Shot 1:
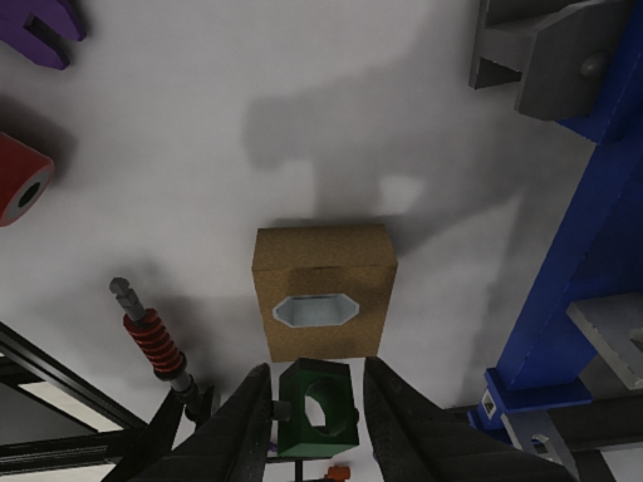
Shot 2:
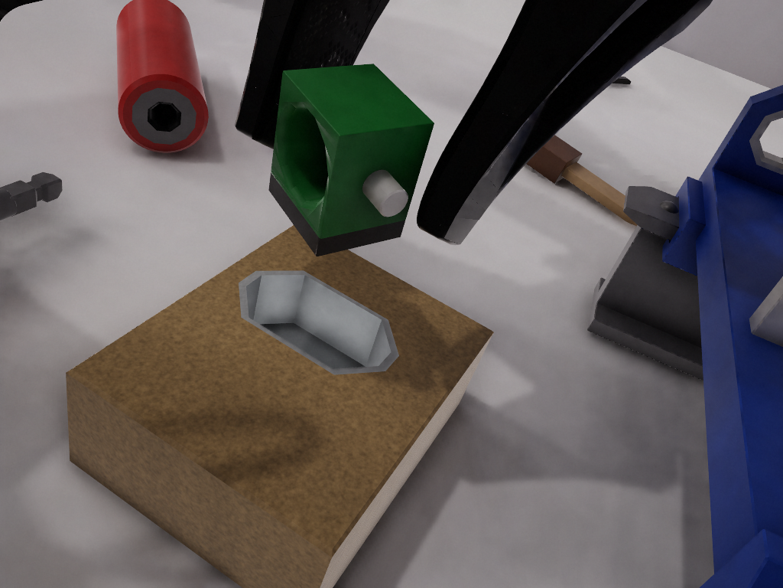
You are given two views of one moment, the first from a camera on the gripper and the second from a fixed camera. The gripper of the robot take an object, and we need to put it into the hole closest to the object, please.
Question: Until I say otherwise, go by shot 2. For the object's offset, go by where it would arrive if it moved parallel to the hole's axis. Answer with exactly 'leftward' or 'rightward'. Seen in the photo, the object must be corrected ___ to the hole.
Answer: rightward
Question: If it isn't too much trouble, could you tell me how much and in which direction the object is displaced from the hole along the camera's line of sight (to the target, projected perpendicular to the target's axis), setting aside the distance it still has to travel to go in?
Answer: 0.8 mm away from the camera
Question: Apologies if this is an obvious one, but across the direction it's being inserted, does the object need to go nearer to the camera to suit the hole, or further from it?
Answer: nearer
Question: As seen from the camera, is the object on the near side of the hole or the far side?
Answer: far
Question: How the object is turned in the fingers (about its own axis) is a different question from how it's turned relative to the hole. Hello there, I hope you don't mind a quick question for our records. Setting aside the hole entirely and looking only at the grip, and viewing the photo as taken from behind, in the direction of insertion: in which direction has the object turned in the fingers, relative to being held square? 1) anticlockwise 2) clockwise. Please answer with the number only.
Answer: 2
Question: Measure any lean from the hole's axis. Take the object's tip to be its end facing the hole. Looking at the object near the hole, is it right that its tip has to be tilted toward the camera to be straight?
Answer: Yes
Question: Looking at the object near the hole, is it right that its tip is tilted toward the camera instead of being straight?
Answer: No
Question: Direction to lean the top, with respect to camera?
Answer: Away from the camera.
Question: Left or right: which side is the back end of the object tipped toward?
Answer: Left
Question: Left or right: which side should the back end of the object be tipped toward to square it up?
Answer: Right
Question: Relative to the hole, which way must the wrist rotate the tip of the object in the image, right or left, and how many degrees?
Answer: Left, 2.0 degrees
